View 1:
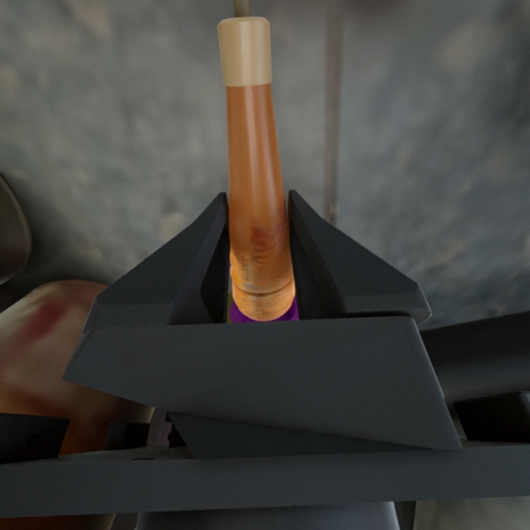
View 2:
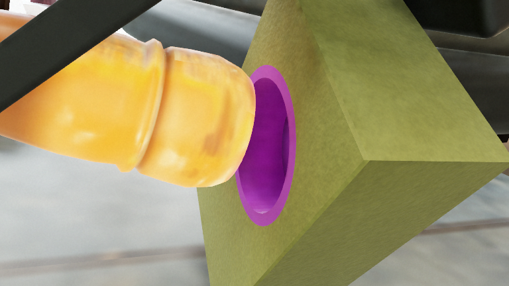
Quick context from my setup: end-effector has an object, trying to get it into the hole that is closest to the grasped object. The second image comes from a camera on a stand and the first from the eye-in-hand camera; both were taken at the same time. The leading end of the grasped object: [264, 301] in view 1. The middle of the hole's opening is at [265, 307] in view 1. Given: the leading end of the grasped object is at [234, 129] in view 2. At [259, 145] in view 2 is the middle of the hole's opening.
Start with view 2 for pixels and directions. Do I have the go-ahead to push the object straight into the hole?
No. Tilt the object's back end 10.8 degrees toward the bottom of the picture and 2.9 degrees further from the camera, pivoting on its leading end. Shift the object 4.4 mm toward the bottom of the picture and 1.4 mm further from the camera. Then push it straight in.
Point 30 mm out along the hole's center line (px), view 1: [261, 269]
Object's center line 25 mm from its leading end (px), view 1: [262, 272]
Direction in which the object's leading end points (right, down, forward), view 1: [0.05, 0.76, 0.65]
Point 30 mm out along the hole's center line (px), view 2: [158, 142]
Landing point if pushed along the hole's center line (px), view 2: [261, 130]
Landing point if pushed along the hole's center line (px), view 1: [265, 312]

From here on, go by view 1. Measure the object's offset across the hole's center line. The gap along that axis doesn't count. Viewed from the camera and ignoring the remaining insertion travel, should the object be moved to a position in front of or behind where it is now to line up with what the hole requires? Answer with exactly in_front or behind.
behind

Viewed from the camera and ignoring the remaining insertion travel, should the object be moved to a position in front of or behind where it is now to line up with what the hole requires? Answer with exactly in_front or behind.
behind
